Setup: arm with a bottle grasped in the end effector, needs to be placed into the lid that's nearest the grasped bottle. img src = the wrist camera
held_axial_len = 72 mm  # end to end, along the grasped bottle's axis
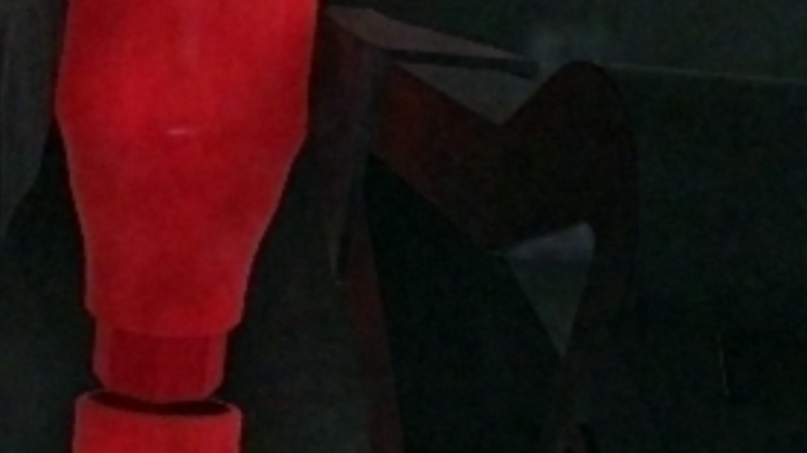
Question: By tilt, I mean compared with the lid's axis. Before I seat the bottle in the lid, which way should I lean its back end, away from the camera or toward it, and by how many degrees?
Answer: Away from the camera, by 15 degrees.
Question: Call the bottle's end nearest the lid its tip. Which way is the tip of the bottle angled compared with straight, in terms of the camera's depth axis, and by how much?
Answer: Away from the camera, 15°
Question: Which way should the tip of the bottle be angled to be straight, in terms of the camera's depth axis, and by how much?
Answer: Toward the camera, 15°
